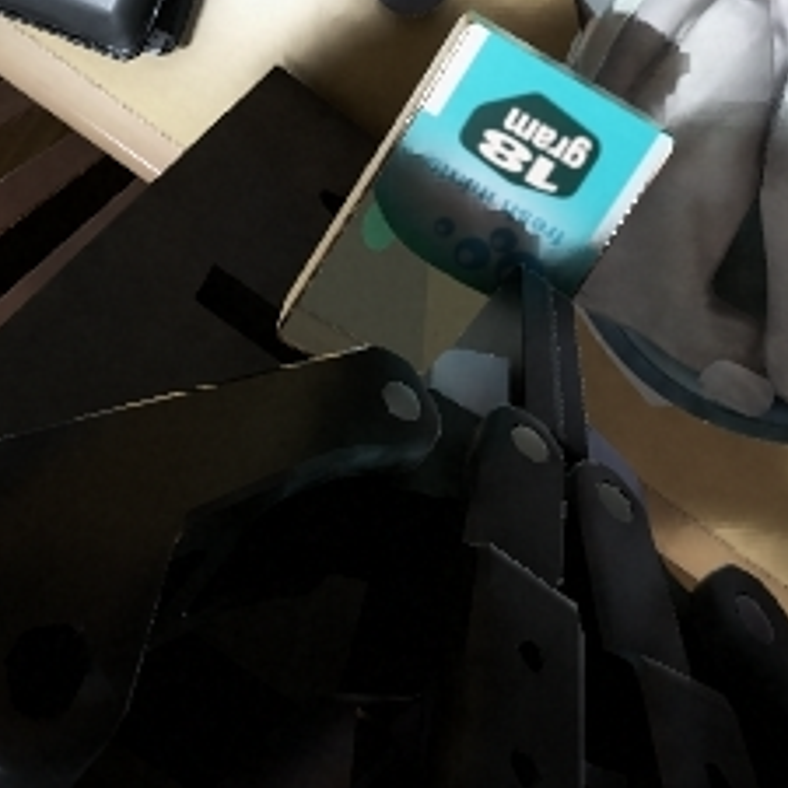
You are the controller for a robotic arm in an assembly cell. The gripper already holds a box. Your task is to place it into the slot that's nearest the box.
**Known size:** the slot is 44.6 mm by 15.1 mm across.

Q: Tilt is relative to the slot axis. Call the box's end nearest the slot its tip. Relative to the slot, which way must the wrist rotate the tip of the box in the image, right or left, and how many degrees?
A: Left, 7 degrees
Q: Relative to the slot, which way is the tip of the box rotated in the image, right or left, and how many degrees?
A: Right, 7 degrees
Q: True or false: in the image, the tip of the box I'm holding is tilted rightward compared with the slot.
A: True
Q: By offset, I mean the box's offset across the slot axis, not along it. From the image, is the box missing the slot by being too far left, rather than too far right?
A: No
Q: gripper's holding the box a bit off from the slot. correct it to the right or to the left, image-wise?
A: to the left
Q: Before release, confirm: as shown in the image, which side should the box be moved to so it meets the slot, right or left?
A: Left
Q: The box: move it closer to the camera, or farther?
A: Farther
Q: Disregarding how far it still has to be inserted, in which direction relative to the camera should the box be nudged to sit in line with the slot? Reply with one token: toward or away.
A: away
